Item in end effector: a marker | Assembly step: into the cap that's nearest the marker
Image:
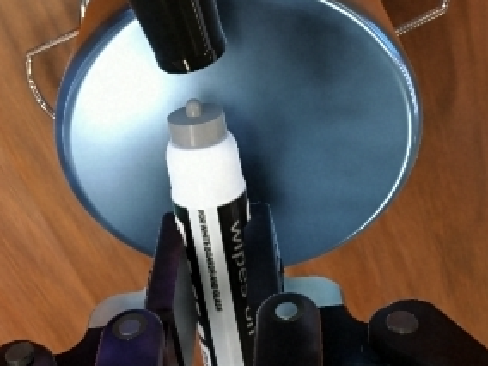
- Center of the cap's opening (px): (192, 54)
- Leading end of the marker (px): (192, 98)
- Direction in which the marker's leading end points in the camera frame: [-0.16, -0.94, -0.28]
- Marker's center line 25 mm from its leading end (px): (209, 197)
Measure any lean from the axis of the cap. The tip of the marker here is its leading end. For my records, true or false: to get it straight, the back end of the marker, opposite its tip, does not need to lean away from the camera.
False
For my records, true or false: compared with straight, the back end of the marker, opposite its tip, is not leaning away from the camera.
True
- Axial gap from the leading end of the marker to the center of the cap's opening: 11.7 mm
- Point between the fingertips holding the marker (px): (221, 243)
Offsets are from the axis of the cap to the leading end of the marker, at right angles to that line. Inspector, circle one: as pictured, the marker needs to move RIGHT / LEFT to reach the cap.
Right
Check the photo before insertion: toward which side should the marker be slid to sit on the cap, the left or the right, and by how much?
The right, 3.3 mm
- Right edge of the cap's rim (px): (223, 43)
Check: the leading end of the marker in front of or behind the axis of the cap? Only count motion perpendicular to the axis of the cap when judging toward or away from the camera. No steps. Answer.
Behind
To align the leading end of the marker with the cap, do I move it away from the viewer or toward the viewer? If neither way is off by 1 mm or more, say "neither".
Toward
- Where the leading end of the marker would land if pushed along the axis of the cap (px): (176, 55)
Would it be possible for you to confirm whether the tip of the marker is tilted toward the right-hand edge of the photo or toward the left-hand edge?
It is tilted toward the right-hand edge.
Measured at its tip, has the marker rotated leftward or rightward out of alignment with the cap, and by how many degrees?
Rightward, 9°
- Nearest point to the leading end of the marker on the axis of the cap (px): (207, 98)
